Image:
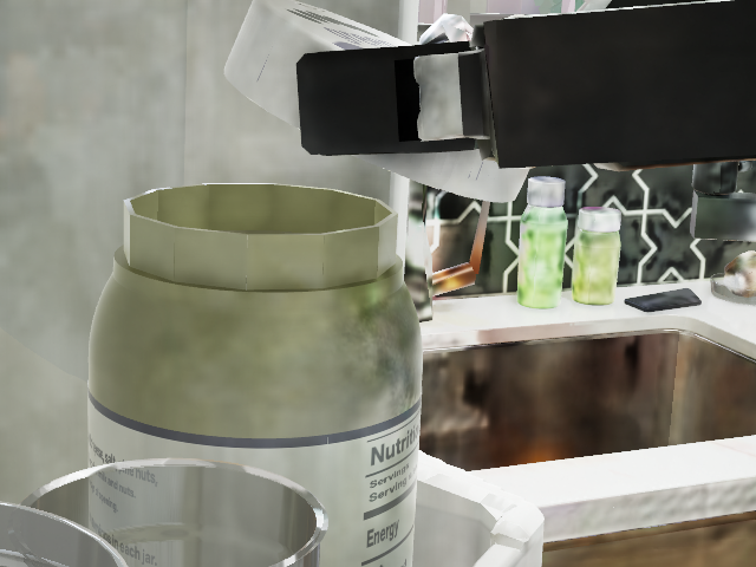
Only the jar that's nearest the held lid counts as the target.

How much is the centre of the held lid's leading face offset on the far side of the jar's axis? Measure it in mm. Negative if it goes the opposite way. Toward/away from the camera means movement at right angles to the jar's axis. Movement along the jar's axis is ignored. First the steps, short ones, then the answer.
Lower end at (371,132), jar at (260,205)
Gap along the axis ≈ 21.2 mm
Pushed straight on, it lands at (368,219)
Its miss has a component of 11.2 px closer to the camera
Scale that way ≈ 0.78 px/mm
Offset = 11.2 / 0.78 = 14.4 mm
So: -14.4
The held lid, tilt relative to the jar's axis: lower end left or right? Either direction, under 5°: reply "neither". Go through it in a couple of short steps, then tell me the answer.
Lower end at (371,132)
10 mm back along its center line: (388,93)
If it were straight, that would be at (373,89)
The difference has a component of 15.3 px right
At about 4.24 px/mm, that's 15.3 / 4.24 = 3.6 mm
Its tail end leans asin(3.6 / 10) = 21° that way, so its lower end points left
So: left
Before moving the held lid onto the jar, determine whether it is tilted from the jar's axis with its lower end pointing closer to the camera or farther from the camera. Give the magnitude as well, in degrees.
farther, 4°
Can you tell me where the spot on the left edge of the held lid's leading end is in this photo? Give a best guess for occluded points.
(223,69)
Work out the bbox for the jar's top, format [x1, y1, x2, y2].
[123, 182, 394, 233]
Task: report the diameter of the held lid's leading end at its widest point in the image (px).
319 px
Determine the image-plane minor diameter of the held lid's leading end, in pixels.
54 px
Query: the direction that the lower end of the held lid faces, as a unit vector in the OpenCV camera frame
[-0.40, 0.88, 0.26]
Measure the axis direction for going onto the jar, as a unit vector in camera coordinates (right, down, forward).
[-0.04, 0.97, 0.24]
